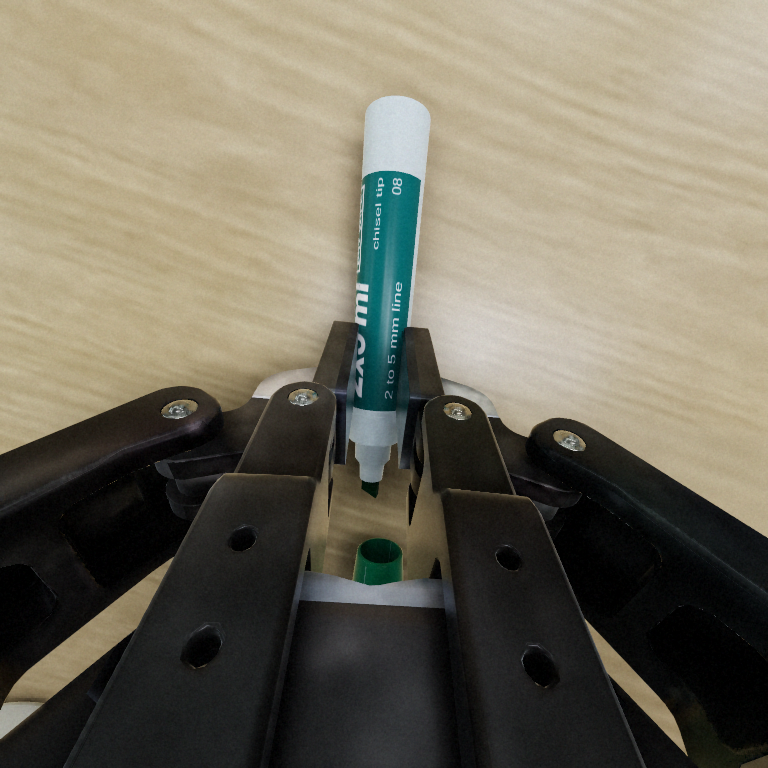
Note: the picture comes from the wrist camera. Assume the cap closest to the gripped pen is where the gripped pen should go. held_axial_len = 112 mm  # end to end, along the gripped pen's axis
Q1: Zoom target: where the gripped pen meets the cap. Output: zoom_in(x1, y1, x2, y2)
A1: zoom_in(270, 400, 480, 610)
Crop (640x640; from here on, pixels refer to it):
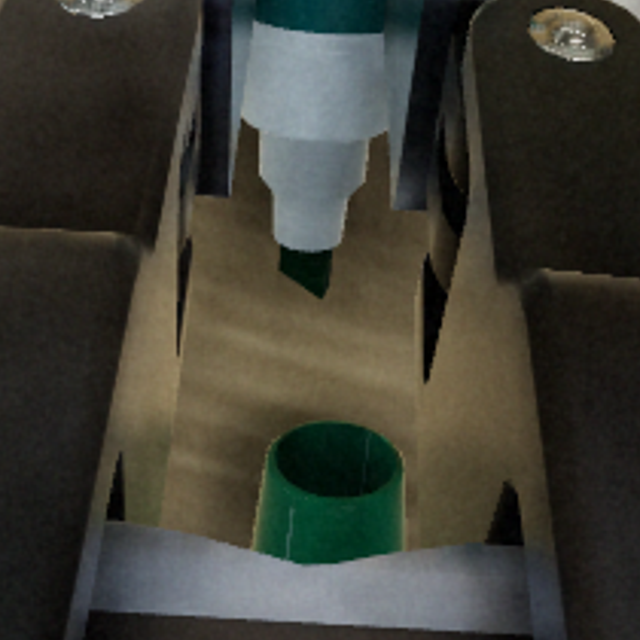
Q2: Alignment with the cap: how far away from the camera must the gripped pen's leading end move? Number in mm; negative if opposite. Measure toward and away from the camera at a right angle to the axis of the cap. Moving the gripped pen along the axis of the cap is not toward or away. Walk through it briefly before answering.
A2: Leading end at (312, 290), cap at (335, 458)
Gap along the axis ≈ 20.7 mm
Pushed straight in, it lands at (300, 469)
Its miss has a component of 13.6 px nearer to the camera
Scale that way ≈ 5.58 px/mm
Offset = 13.6 / 5.58 = 2.4 mm
Answer: 2.4
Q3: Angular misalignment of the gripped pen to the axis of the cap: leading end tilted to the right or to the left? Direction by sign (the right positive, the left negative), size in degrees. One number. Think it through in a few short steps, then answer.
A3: Leading end at (312, 290)
20 mm back along its center line: (326, 111)
If it were straight, that would be at (325, 110)
The difference has a component of 1.4 px to the right
At about 9.55 px/mm, that's 1.4 / 9.55 = 0.1 mm
Its rear end leans asin(0.1 / 20) = 0° that way
Answer: 0
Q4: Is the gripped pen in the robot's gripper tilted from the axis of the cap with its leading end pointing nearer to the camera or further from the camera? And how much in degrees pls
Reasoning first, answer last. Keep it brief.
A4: If it were straight, the gripped pen would be seen about 64° from end-on
It's seen about 63° from end-on
Its rear end leans 64 - 63 = 1° nearer to the camera, so its leading end points further from the camera
Answer: 1 deg further
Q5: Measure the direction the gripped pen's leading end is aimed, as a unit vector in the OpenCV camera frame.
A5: [-0.08, 0.99, 0.15]
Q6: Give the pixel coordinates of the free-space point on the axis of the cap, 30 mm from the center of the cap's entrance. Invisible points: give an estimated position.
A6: (354, 201)
